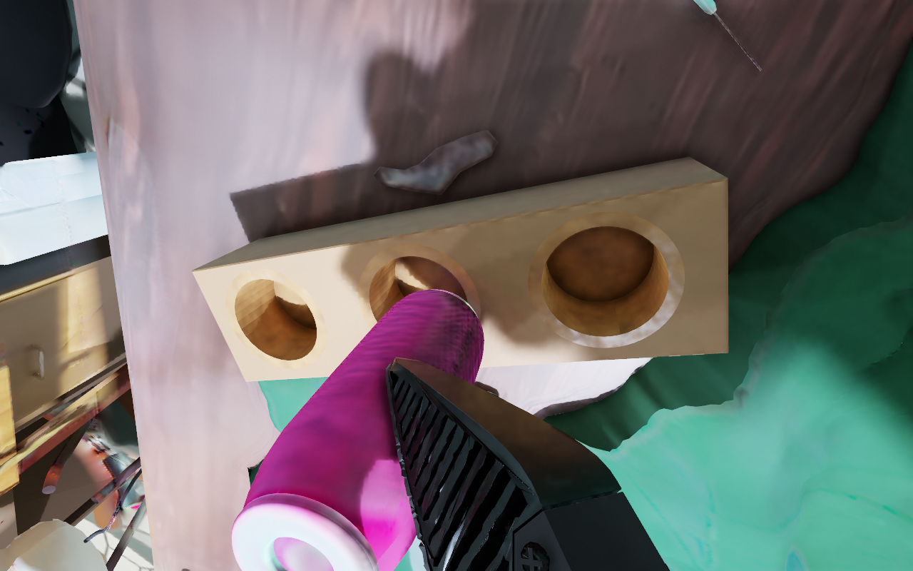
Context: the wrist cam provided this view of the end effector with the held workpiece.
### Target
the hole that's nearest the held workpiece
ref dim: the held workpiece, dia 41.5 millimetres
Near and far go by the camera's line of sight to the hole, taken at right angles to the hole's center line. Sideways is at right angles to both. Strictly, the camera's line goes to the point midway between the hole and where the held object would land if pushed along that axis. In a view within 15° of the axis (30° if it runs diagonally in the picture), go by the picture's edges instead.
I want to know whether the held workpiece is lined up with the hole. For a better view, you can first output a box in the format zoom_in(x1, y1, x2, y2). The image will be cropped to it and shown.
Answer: zoom_in(130, 41, 660, 571)
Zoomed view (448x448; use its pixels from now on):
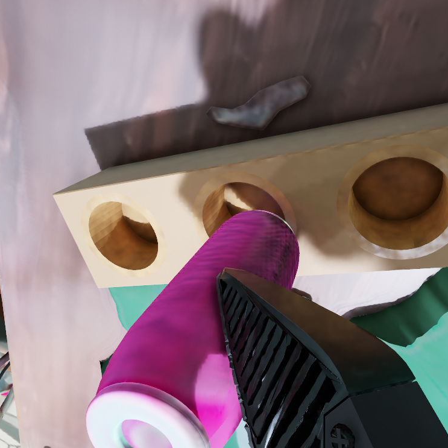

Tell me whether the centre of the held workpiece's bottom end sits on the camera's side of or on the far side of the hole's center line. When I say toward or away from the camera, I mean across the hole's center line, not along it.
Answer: far side

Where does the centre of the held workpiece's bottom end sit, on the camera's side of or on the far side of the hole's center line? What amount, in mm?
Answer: 1.8 mm to the far side
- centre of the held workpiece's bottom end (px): (261, 244)
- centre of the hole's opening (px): (243, 223)
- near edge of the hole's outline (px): (263, 190)
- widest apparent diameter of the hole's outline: 88 px
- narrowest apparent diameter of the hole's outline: 74 px
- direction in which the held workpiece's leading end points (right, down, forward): [0.22, -0.34, 0.92]
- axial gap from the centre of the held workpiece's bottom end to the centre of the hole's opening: 4.5 mm
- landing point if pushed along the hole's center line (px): (263, 240)
